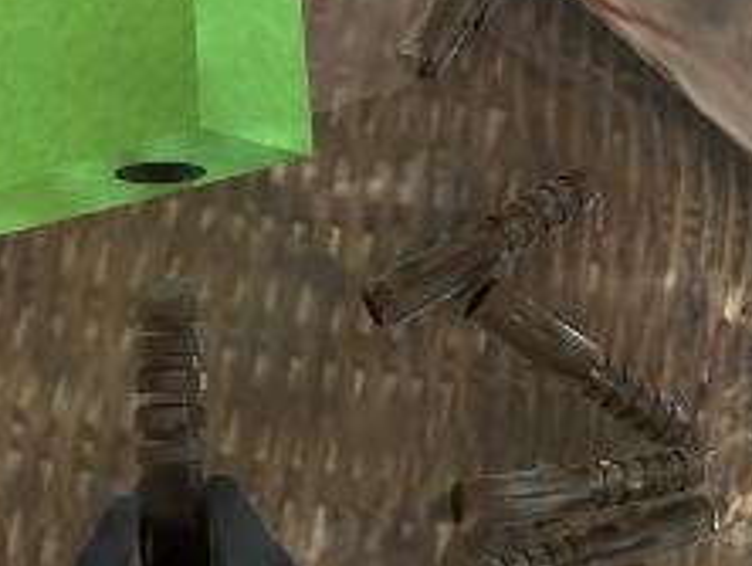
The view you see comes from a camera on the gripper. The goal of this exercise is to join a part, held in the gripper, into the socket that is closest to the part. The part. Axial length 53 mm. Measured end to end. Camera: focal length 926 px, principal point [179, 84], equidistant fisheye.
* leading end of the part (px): [165, 281]
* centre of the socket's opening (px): [160, 173]
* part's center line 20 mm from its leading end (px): [171, 434]
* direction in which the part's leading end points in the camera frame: [-0.04, -0.92, 0.39]
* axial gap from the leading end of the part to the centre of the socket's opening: 12.4 mm
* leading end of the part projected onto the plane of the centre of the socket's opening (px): [162, 189]

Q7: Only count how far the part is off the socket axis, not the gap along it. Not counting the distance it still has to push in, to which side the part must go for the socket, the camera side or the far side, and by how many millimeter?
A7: To the camera side, 8.9 mm.
